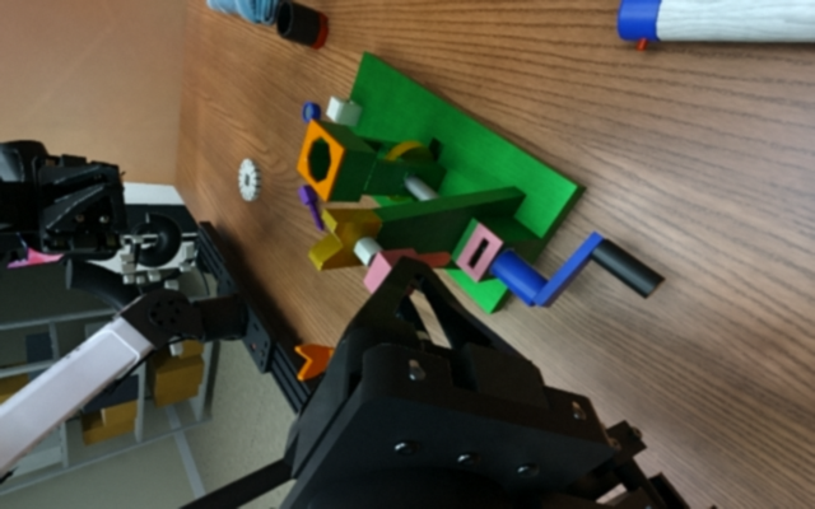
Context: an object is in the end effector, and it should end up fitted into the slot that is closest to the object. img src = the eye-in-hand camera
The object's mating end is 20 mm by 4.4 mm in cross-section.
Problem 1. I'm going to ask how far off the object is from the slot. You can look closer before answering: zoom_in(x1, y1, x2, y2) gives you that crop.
zoom_in(370, 180, 550, 360)
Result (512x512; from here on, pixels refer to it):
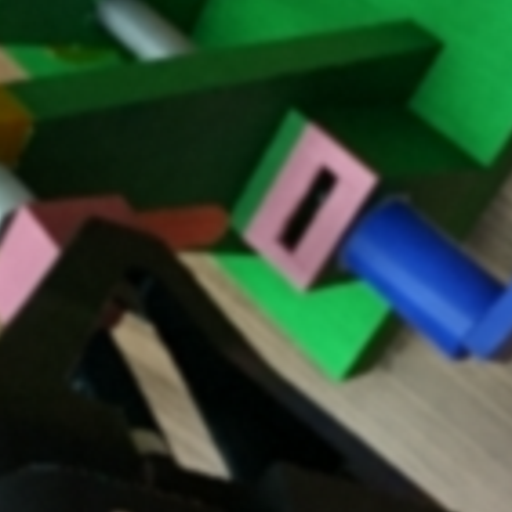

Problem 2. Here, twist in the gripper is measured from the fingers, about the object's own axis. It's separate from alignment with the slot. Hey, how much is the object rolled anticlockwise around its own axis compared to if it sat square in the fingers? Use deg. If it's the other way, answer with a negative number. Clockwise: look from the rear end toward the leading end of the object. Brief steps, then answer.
Across its leading end, its midline runs from (200, 243) to (212, 256)
Square in the fingers, that would run from (200, 243) to (211, 256)
So it's rolled about 2° anticlockwise
=> 2

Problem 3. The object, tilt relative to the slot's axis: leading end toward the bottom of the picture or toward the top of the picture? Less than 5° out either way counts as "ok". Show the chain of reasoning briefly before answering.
Leading end at (206, 250)
30 mm back along its center line: (89, 266)
If it were straight, that would be at (91, 267)
The difference has a component of 0.6 px toward the top of the picture
At about 5.8 px/mm, that's 0.6 / 5.8 = 0.1 mm
Its rear end leans asin(0.1 / 30) = 0° that way
=> ok
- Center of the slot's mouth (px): (305, 209)
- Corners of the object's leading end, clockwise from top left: (223, 205), (236, 218), (189, 292), (177, 279)
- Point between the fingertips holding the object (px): (91, 275)
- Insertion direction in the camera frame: [0.71, -0.07, 0.70]
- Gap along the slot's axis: 37.4 mm
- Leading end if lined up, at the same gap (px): (191, 223)
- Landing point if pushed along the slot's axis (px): (320, 233)
